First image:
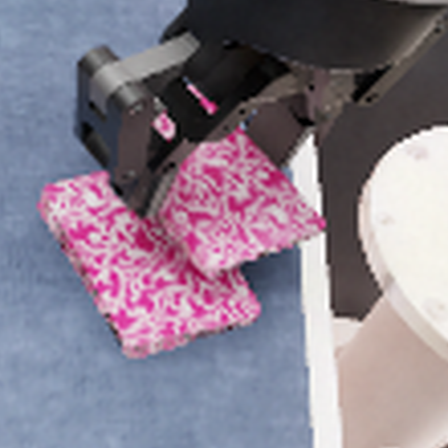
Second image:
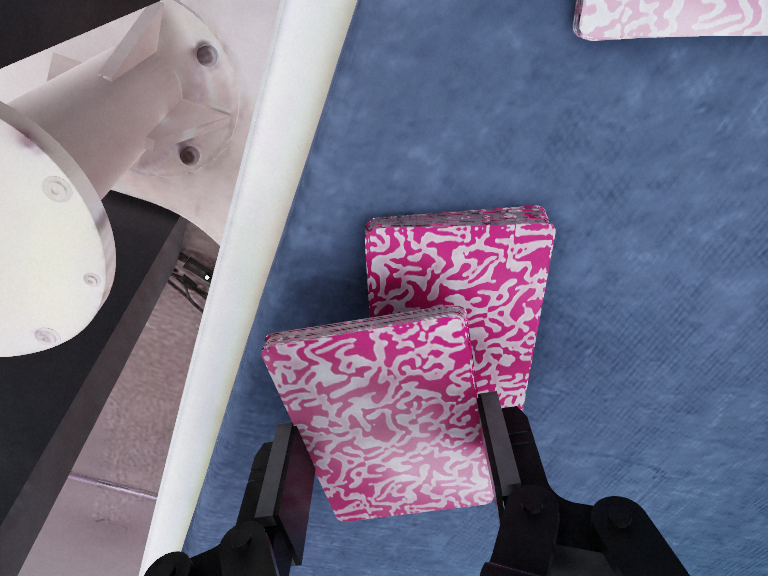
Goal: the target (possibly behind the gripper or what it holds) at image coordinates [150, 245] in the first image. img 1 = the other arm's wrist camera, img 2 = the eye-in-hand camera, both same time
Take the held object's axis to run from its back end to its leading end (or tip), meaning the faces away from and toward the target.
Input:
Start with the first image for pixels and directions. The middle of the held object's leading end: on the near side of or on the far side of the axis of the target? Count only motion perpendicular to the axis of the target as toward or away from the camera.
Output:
far side
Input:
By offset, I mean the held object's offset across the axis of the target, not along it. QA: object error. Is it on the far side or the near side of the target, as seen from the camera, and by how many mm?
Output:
Far side, 25.6 mm
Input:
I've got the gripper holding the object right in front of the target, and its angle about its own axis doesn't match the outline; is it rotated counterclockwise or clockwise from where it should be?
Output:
It's rotated 11° counterclockwise from where it should be.
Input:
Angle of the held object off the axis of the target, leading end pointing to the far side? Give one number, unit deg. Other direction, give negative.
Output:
-2
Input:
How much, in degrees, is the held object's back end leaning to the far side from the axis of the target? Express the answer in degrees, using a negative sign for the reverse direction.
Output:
+2
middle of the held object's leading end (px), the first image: (200, 177)
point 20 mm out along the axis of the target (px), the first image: (158, 220)
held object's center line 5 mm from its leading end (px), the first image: (203, 171)
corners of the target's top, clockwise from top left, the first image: (39, 185), (172, 154), (263, 314), (127, 348)
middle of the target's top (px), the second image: (455, 339)
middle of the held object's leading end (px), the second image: (391, 422)
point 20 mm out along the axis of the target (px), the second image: (465, 379)
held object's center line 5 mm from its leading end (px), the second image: (391, 434)
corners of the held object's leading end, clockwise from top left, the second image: (261, 334), (464, 301), (493, 492), (338, 510)
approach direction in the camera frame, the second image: [-0.05, -0.56, 0.83]
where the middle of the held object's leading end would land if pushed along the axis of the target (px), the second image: (387, 372)
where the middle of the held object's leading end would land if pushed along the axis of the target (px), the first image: (190, 208)
